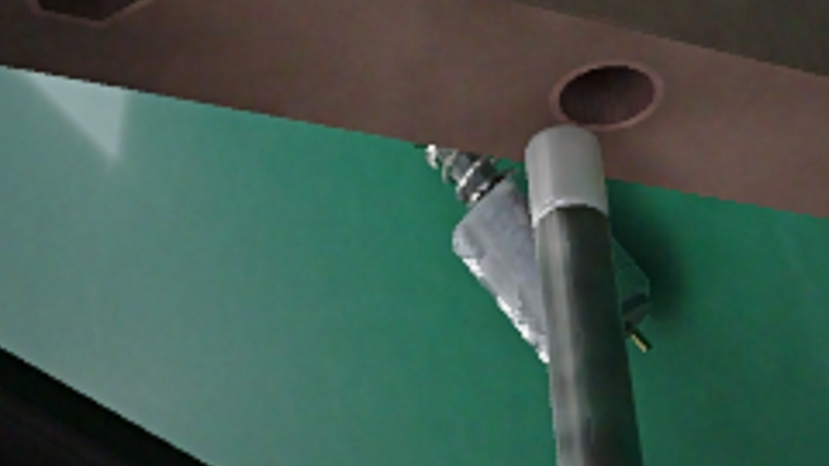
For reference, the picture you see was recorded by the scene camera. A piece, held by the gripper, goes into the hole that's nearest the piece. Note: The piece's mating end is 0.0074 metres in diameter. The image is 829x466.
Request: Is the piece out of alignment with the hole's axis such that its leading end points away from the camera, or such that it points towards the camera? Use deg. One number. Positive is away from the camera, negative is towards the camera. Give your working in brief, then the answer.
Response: If it were straight, the piece would be seen about 55° from end-on
It's seen about 51° from end-on
Its tail end leans 55 - 51 = 4° towards the camera, so its leading end points away from the camera
=> +4

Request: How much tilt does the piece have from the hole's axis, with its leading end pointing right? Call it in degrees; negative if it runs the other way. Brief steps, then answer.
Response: Leading end at x=562, y=144
30 mm back along its center line: x=594, y=408
If it were straight, that would be at x=600, y=418
The difference has a component of 4.8 px left
At about 11.46 px/mm, that's 4.8 / 11.46 = 0.4 mm
Its tail end leans asin(0.4 / 30) = 1° that way, so its leading end points right
=> +1

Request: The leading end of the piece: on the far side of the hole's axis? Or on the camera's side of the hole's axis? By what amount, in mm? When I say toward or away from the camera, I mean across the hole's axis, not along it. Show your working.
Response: Leading end at x=562, y=144, hole at x=607, y=96
Gap along the axis ≈ 2.6 mm
Pushed straight in, it lands at x=559, y=123
Its miss has a component of 19.1 px away from the camera
Scale that way ≈ 5.92 px/mm
Offset = 19.1 / 5.92 = 3.2 mm
=> Far side, 3.2 mm

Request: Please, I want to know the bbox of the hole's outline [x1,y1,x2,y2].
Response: [558, 66, 654, 125]

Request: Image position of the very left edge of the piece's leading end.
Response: x=525, y=150

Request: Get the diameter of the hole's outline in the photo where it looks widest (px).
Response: 97 px

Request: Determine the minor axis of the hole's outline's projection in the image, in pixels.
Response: 58 px

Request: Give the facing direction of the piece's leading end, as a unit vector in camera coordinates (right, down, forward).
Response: [-0.18, -0.72, 0.68]

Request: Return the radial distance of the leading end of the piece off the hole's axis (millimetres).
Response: 6.1 mm
